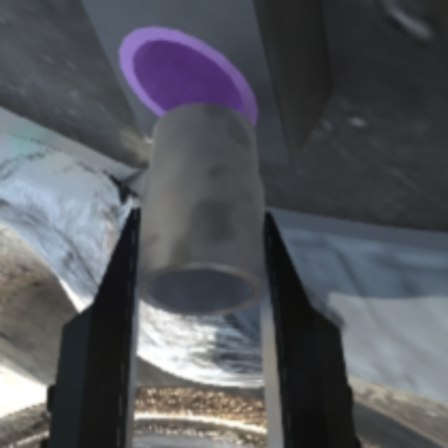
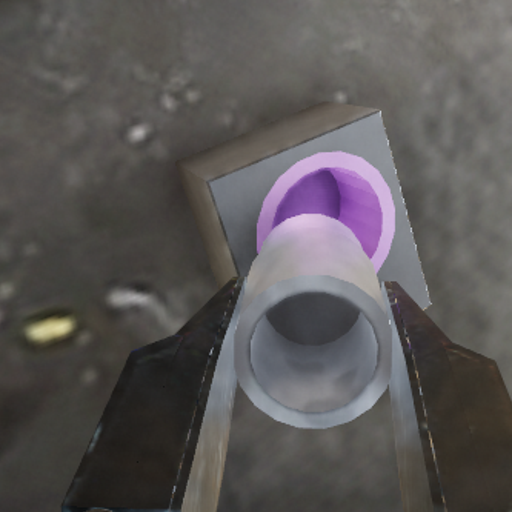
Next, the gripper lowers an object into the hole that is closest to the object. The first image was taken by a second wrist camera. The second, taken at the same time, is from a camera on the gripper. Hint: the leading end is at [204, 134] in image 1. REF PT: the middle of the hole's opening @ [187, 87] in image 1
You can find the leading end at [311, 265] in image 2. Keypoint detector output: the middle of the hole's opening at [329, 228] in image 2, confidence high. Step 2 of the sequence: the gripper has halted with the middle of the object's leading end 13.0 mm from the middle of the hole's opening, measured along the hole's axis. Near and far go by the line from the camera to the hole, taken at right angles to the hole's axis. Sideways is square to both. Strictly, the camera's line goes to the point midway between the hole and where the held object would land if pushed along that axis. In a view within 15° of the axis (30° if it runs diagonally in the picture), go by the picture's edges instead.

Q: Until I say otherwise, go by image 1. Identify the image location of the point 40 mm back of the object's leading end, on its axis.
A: [200, 291]
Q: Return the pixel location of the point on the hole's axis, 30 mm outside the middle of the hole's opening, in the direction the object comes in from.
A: [127, 178]
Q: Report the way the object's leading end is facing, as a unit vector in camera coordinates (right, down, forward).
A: [-0.01, -0.85, 0.52]
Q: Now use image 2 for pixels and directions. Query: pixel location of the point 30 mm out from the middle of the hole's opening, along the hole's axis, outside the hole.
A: [396, 264]
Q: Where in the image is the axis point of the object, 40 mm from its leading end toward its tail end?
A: [313, 352]
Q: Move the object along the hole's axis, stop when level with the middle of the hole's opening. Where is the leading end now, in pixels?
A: [288, 249]
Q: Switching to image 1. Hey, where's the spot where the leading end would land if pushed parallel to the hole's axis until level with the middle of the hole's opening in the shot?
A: [228, 95]
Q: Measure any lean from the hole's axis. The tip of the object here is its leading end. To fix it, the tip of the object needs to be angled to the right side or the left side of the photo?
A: It needs to be angled to the right side.
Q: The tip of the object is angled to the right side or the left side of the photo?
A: It is angled to the left side.
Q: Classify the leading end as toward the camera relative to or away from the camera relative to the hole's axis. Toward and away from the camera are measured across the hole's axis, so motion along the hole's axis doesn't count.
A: toward
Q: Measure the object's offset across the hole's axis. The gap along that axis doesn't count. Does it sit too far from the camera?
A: No.
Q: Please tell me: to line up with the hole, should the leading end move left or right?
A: left
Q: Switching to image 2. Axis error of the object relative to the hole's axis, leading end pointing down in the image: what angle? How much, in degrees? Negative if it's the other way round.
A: -15.5
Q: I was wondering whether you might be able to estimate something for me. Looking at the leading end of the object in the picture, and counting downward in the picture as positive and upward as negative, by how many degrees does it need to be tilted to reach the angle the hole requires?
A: +15.5°
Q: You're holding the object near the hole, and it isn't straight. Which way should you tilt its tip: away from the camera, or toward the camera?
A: toward
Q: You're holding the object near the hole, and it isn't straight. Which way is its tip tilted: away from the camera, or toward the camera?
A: away
